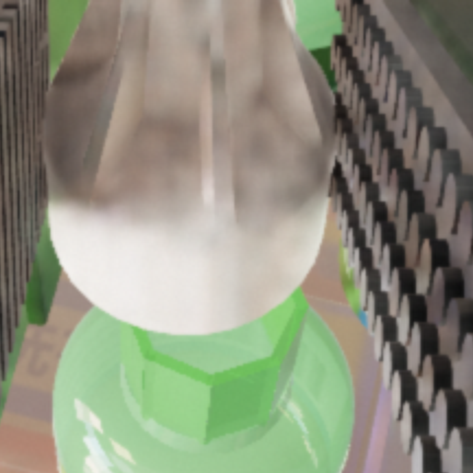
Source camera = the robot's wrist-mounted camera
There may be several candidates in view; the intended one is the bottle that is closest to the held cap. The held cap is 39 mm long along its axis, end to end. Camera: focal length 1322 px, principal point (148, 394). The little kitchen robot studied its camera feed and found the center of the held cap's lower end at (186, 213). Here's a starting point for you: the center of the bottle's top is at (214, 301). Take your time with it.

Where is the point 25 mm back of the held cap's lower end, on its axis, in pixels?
(192, 50)

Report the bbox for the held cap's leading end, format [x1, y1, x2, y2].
[50, 101, 323, 336]

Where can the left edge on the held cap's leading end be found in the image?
(50, 203)

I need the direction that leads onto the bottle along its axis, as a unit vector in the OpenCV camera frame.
[-0.01, 0.43, 0.90]

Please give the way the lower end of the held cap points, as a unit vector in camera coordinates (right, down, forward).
[0.01, 0.41, 0.91]

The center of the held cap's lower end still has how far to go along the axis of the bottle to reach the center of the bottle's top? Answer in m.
0.022 m

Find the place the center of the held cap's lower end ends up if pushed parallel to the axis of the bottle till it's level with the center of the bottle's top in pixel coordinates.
(179, 322)

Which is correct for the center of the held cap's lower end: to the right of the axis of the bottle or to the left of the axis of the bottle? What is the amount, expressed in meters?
left, 0.004 m

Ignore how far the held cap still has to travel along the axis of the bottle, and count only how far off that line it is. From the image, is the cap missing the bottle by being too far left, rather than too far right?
Yes

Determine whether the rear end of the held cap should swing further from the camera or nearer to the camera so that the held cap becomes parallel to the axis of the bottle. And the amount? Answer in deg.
further, 2 deg

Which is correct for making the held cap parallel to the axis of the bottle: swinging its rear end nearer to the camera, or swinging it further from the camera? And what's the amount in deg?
further, 2 deg

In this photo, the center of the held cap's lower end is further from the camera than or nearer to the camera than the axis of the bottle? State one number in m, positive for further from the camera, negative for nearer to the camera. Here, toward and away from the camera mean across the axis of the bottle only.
-0.003

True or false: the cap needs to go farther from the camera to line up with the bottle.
True

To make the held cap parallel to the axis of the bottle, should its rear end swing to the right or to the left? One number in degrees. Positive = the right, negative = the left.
1

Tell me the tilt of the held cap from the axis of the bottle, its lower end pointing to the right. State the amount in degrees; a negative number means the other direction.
1
